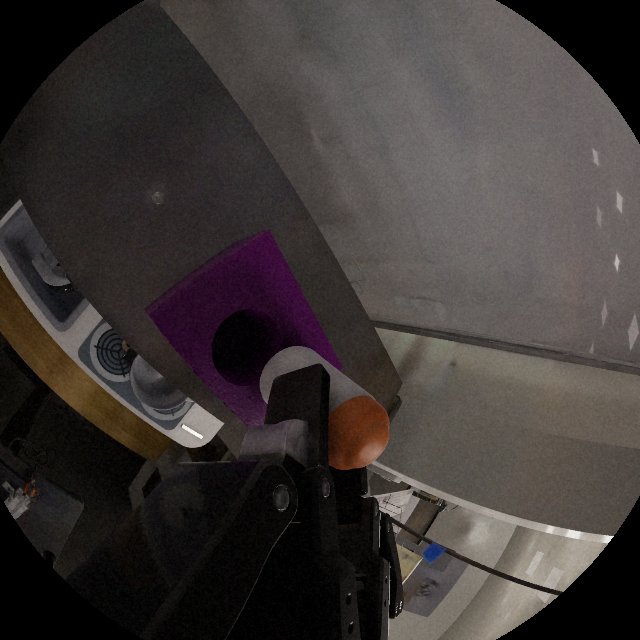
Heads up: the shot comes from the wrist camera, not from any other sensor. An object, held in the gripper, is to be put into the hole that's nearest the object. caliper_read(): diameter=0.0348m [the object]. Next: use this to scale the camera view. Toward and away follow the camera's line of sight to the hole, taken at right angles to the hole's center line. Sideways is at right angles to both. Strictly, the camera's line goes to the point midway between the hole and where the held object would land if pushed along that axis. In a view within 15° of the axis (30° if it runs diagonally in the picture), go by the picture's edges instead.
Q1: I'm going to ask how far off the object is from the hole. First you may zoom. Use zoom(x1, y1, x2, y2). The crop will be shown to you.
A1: zoom(130, 210, 430, 510)
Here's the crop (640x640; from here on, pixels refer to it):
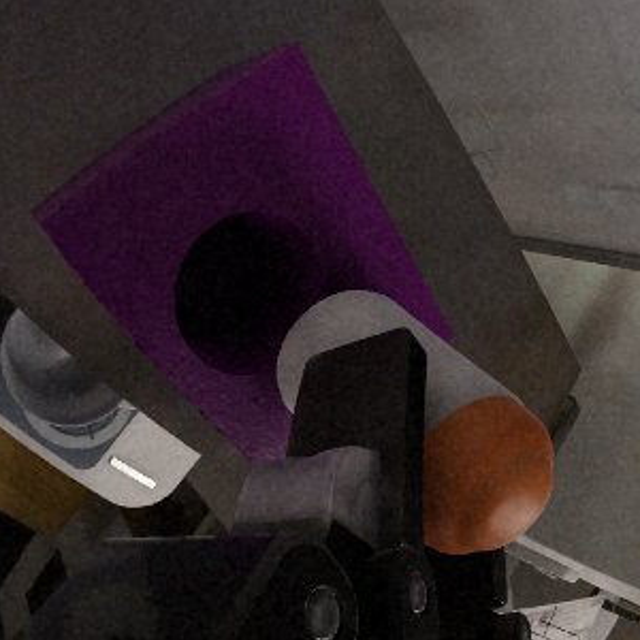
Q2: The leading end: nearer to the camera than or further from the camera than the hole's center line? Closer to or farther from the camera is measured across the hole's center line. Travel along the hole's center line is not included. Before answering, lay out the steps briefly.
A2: Leading end at (341, 355), hole at (253, 295)
Gap along the axis ≈ 3.8 mm
Pushed straight in, it lands at (332, 351)
Its miss has a component of 95.1 px further from the camera
Scale that way ≈ 3.69 px/mm
Offset = 95.1 / 3.69 = 25.8 mm
Answer: Further
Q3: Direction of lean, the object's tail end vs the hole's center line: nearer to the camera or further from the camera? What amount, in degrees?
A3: 3° nearer
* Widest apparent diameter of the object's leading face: 141 px
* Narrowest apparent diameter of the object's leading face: 111 px
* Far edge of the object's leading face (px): (390, 376)
